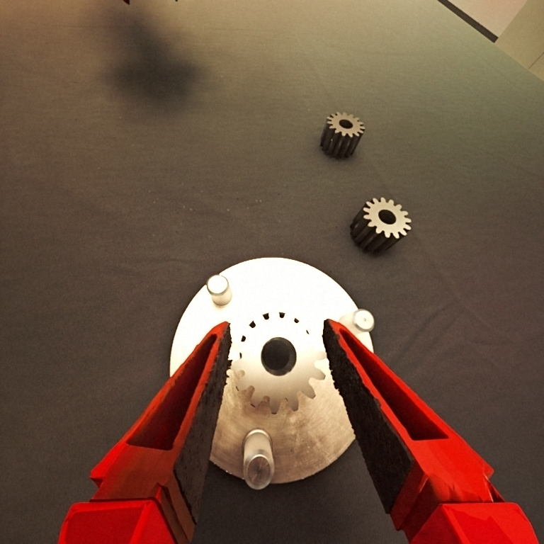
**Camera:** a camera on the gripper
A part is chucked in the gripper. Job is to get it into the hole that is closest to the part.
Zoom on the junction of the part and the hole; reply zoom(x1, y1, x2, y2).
zoom(200, 300, 350, 450)
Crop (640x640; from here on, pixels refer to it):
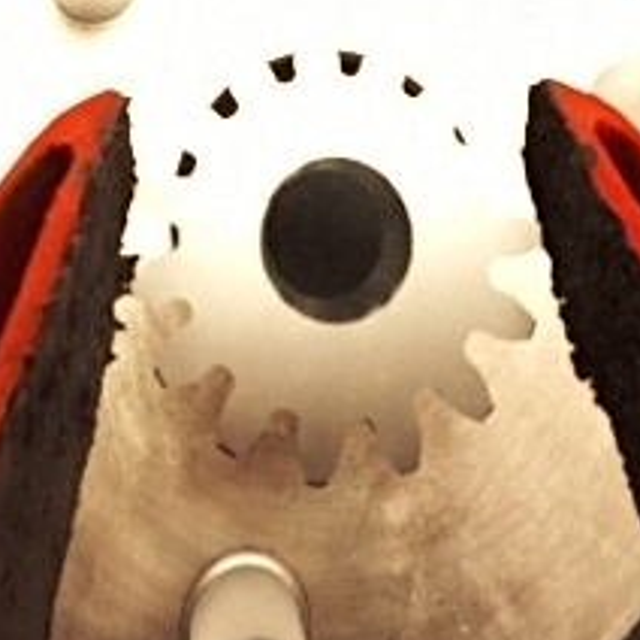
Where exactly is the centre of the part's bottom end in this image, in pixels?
[323, 232]
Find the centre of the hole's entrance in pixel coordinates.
[329, 207]
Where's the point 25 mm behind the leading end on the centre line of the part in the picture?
[336, 236]
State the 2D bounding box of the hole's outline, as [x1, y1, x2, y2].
[170, 48, 484, 391]
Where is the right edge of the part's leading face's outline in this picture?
[488, 232]
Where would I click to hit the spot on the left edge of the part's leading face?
[157, 232]
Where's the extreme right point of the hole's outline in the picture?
[485, 207]
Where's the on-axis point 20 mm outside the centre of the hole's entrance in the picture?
[347, 202]
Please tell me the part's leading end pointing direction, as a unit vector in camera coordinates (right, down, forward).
[-0.03, 0.37, 0.93]
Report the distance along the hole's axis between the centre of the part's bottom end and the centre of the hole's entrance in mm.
Unclear from nearly end-on: about 16 to 31 mm. A look from the side would help.
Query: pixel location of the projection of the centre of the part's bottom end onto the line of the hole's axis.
[354, 200]
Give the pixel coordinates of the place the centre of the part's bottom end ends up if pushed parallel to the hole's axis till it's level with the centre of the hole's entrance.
[304, 233]
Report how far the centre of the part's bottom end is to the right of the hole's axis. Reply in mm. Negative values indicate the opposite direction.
-4.0
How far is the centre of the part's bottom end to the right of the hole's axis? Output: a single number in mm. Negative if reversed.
-4.0
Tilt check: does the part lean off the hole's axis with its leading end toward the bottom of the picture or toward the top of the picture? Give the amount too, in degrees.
Up, 1.1°
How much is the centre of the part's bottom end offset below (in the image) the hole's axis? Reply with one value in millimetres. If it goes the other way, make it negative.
+3.9
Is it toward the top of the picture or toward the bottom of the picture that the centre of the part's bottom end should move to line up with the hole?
Up
